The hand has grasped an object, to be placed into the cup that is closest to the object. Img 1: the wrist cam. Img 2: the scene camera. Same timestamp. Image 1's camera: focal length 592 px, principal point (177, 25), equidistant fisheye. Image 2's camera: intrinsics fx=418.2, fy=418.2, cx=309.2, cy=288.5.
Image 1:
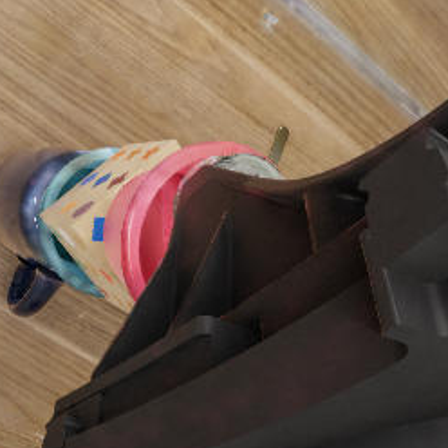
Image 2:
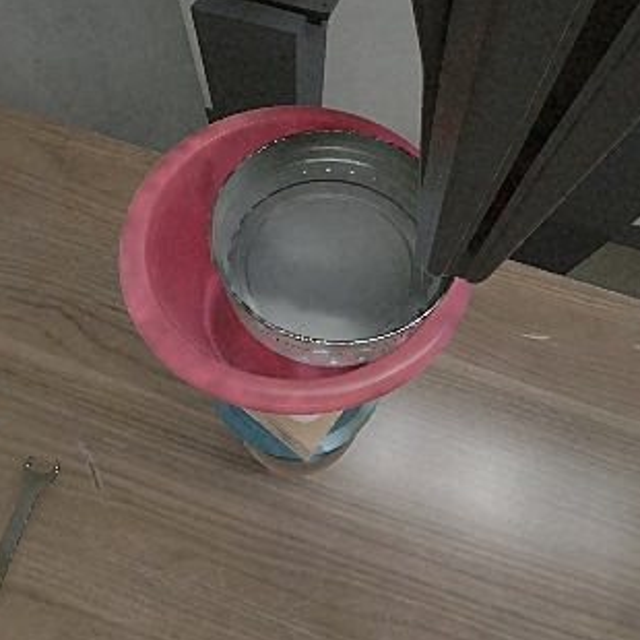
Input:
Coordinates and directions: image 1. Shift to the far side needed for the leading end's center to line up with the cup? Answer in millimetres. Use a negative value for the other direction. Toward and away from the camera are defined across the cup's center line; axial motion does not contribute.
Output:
+5.0

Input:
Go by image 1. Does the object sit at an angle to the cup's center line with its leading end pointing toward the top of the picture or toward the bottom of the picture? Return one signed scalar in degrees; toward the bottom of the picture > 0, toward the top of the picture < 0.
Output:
0

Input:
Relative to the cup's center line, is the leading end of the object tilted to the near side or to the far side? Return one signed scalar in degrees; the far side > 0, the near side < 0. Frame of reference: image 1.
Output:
0
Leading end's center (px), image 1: (220, 211)
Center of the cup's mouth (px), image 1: (222, 244)
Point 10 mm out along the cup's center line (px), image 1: (237, 247)
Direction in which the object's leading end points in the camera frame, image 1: [-0.45, 0.22, 0.87]
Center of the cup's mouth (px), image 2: (298, 229)
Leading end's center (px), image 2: (329, 267)
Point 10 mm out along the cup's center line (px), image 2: (298, 197)
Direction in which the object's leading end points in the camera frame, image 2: [-0.02, 0.42, 0.91]
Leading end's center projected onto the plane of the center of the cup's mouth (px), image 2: (327, 277)
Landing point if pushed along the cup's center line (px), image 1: (214, 210)
